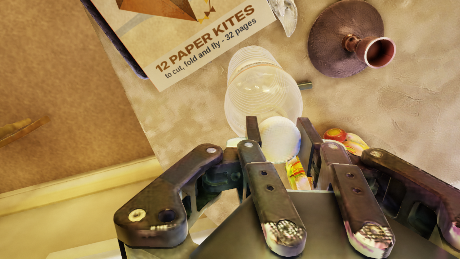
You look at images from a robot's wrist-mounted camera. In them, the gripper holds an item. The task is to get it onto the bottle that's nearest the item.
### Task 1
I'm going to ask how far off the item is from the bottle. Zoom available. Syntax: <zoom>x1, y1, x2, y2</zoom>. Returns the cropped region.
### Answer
<zoom>230, 100, 330, 200</zoom>
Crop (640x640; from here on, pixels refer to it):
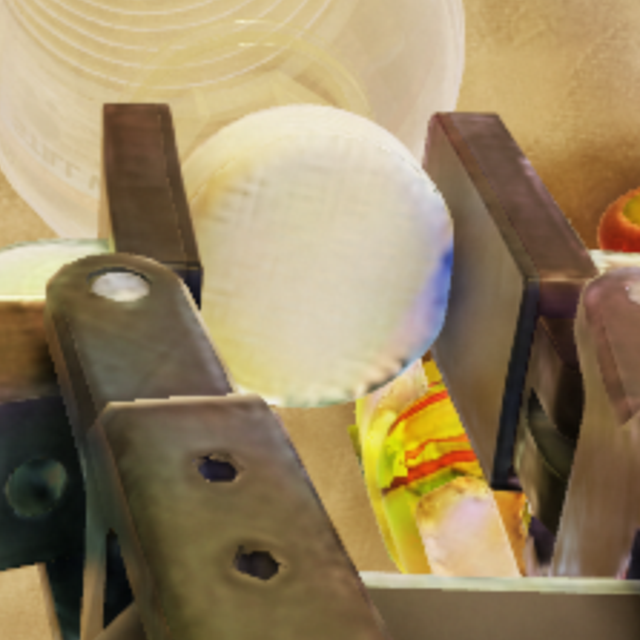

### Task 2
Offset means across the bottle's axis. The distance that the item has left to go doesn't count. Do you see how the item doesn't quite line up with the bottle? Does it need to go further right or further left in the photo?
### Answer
It needs to go further left.

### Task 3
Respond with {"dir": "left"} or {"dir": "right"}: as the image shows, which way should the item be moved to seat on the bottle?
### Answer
{"dir": "left"}

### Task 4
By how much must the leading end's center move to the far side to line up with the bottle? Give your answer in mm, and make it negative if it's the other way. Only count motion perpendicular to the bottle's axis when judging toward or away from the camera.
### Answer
-2

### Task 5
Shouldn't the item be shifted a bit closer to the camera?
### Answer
Yes

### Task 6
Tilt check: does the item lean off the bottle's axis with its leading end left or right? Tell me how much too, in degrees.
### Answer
3° left

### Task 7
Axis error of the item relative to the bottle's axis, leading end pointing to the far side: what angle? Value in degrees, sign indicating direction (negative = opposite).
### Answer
9
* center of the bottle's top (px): (257, 198)
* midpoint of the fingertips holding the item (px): (291, 194)
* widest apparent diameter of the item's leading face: 288 px
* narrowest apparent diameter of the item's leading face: 266 px
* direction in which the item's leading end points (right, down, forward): [0.01, -0.29, 0.96]
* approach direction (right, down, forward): [0.01, -0.43, 0.90]
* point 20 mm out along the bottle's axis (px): (285, 289)
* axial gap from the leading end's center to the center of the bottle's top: 8 mm
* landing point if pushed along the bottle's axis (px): (283, 206)
